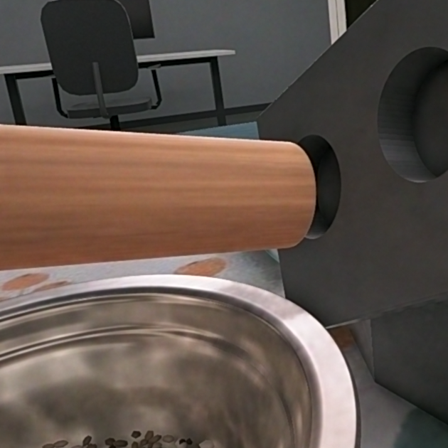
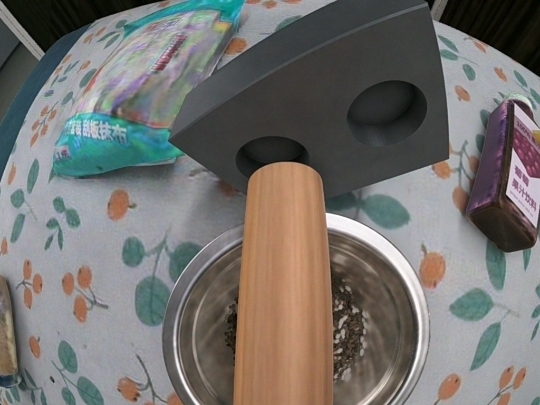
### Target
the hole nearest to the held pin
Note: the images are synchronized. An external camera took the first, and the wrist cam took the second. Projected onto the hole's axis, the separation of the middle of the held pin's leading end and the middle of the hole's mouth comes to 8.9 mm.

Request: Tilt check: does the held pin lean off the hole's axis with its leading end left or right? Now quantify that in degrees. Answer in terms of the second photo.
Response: Right, 0.5°
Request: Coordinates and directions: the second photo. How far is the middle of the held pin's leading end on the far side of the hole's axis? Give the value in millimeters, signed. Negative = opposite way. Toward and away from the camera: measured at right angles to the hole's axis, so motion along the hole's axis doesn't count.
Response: 1.1
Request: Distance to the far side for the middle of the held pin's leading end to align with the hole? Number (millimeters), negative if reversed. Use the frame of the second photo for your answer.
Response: -1.1
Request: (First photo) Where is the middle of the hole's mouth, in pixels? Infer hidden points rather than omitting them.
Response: (310, 186)
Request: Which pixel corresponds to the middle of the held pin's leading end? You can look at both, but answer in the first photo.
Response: (290, 194)
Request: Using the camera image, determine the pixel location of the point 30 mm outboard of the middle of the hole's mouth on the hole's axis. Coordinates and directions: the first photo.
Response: (202, 187)
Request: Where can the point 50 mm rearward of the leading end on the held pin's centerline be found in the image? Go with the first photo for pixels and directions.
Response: (63, 198)
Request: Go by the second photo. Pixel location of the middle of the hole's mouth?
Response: (272, 162)
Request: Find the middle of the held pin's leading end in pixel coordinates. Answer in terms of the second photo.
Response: (285, 183)
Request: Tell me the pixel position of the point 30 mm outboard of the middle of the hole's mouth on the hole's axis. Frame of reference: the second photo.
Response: (272, 238)
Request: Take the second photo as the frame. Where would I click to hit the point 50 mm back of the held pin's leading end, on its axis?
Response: (285, 333)
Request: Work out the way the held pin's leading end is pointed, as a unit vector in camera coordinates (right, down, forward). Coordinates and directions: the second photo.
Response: [0.02, -0.86, 0.50]
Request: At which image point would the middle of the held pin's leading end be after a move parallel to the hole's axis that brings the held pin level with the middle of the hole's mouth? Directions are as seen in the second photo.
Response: (284, 164)
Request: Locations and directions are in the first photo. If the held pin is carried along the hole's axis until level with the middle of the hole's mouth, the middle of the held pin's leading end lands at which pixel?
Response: (319, 194)
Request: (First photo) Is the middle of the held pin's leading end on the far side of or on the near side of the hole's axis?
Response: Near side
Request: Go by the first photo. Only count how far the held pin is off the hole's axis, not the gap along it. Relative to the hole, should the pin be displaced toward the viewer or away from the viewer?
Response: Away from the viewer
